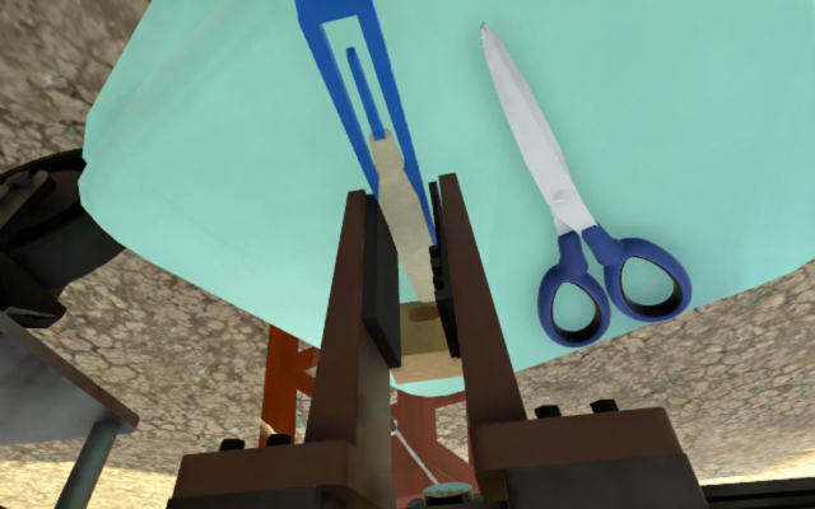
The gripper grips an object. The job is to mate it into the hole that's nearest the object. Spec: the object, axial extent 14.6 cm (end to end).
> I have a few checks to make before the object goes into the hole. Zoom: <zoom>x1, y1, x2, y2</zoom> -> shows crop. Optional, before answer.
<zoom>370, 220, 510, 360</zoom>
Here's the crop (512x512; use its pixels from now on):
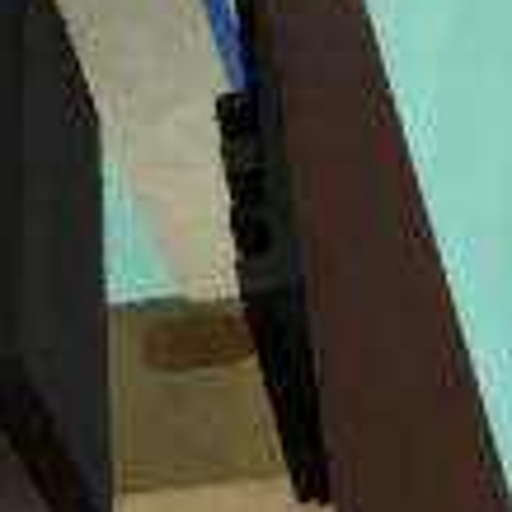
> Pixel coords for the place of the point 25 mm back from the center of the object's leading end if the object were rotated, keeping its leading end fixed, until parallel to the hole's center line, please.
[228, 167]
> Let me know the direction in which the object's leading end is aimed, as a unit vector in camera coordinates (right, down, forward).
[0.18, 0.43, 0.88]
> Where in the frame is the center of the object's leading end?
[238, 281]
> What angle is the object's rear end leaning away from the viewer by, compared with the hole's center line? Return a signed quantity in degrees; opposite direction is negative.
-5
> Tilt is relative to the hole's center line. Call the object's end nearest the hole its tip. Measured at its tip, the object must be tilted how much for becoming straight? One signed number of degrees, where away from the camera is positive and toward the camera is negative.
-5°
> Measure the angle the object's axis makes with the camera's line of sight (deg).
21
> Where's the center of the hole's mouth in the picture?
[201, 342]
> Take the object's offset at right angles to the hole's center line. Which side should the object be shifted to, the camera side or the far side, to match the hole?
The camera side, 5 mm.
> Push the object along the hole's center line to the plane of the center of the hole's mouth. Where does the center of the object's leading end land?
[239, 291]
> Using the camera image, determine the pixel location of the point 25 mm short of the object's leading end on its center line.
[206, 190]
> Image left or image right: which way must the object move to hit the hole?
Image left
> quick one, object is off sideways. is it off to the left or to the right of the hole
to the right
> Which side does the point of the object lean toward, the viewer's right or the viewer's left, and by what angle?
The viewer's right, 5°
